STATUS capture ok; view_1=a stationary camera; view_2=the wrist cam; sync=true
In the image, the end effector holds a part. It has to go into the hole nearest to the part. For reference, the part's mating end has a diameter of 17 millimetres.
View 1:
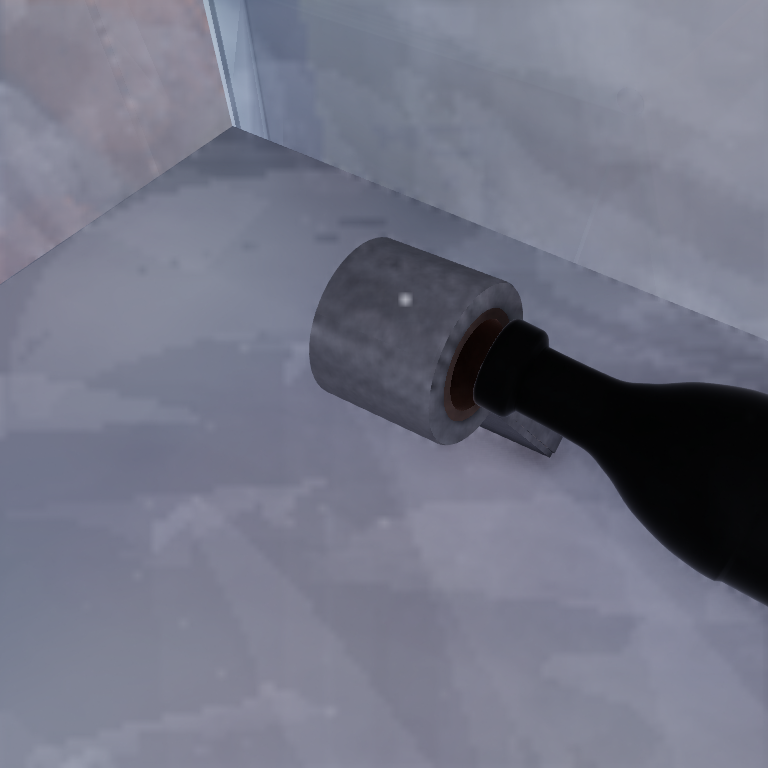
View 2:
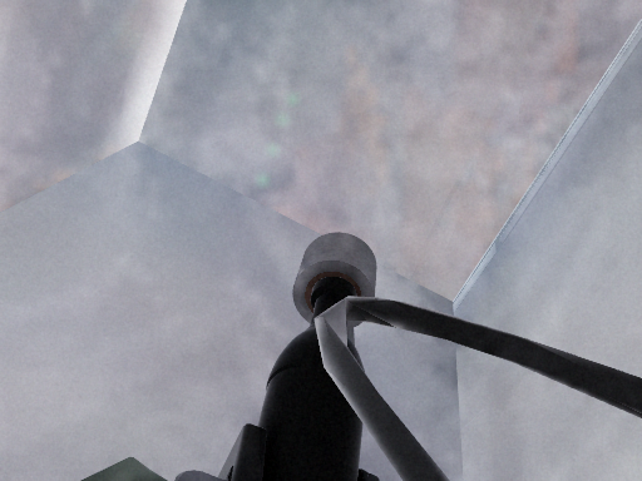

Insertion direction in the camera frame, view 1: [-0.80, -0.36, 0.48]
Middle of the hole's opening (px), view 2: (333, 296)
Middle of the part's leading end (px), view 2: (334, 292)
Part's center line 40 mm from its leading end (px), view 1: (702, 466)
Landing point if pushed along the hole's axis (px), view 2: (335, 286)
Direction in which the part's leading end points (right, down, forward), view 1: [-0.85, -0.45, 0.28]
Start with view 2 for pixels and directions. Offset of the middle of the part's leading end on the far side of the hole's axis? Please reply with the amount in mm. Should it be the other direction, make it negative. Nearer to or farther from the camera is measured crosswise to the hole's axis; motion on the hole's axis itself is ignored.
-5
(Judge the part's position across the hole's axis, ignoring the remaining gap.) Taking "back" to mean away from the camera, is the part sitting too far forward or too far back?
too far forward
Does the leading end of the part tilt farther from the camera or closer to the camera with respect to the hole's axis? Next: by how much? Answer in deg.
Closer, 13 deg
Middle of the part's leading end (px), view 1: (493, 359)
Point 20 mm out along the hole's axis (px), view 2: (327, 323)
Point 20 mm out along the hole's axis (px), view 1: (574, 405)
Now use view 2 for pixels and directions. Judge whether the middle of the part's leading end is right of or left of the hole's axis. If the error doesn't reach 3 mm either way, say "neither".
neither
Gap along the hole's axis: 4 mm
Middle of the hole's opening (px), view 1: (477, 365)
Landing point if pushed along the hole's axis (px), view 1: (473, 351)
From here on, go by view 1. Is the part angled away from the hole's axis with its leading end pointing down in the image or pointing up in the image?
Up
